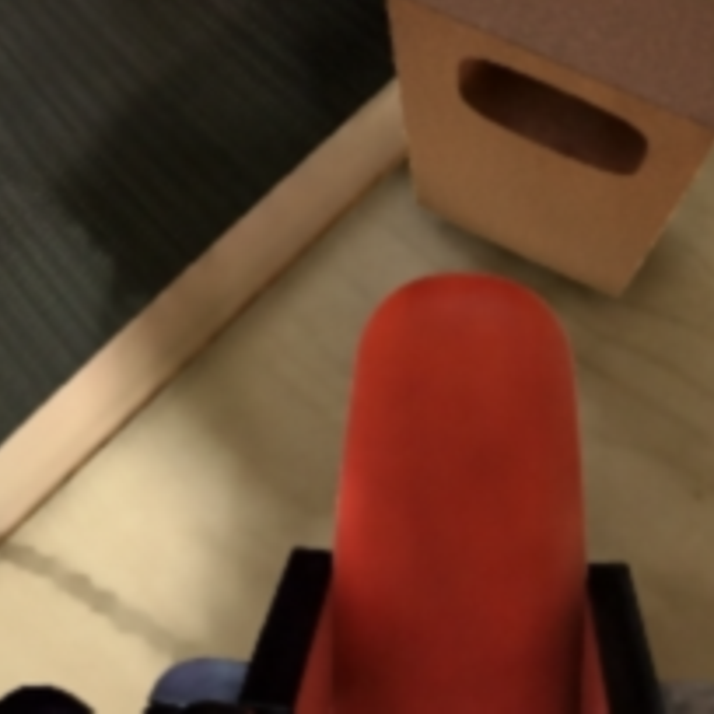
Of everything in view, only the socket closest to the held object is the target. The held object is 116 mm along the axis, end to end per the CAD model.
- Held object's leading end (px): (468, 275)
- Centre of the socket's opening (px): (549, 118)
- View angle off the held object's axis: 84°
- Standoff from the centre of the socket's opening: 29.8 mm
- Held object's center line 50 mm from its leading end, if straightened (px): (315, 548)
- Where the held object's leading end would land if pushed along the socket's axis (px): (545, 130)
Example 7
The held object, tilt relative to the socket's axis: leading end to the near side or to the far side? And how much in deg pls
Near side, 8°
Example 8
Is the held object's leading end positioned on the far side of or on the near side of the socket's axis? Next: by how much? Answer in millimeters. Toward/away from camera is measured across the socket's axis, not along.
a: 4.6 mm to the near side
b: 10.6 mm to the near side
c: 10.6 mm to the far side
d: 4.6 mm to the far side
d
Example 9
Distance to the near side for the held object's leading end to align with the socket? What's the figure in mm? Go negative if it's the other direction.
4.6
